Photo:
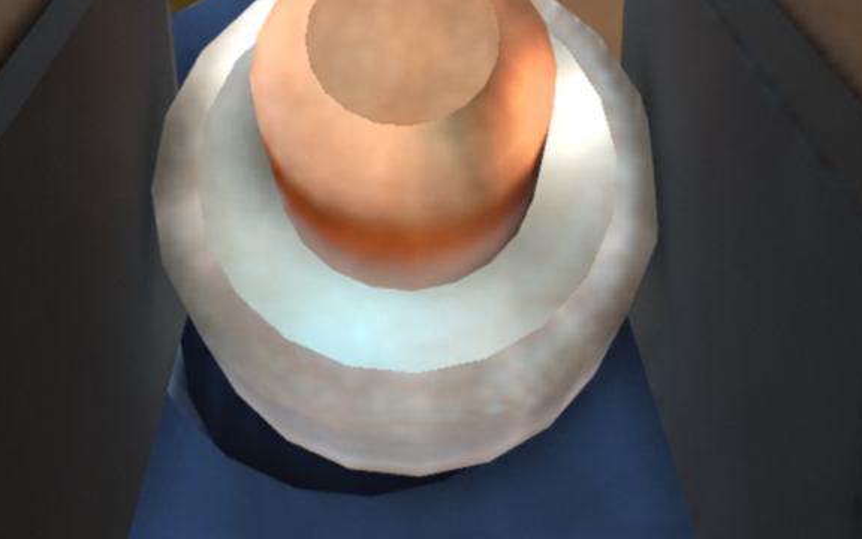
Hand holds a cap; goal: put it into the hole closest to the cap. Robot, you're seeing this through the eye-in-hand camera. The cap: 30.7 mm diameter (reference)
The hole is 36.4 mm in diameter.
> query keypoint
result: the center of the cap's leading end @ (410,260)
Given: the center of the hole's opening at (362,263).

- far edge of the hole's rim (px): (343,55)
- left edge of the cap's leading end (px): (196,281)
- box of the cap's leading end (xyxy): [197, 67, 622, 475]
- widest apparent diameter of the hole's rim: 456 px
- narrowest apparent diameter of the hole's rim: 434 px
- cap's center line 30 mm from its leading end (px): (404,89)
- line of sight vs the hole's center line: 16 deg
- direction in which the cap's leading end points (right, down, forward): [-0.01, 0.35, 0.94]
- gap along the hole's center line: 10 mm
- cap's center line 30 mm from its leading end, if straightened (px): (404,99)
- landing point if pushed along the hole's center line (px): (411,294)
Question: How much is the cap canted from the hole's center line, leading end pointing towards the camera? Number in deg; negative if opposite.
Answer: +1
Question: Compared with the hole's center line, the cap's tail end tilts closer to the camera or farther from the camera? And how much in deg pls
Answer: farther, 1 deg
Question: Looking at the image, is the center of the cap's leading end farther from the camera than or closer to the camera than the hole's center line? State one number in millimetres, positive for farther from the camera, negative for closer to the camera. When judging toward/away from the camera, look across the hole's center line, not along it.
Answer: -3
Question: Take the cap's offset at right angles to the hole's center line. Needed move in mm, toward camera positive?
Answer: -3 mm
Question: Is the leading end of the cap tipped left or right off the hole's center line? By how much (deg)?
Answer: 0 deg
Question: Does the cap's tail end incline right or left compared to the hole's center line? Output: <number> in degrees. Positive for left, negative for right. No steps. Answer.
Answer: 0
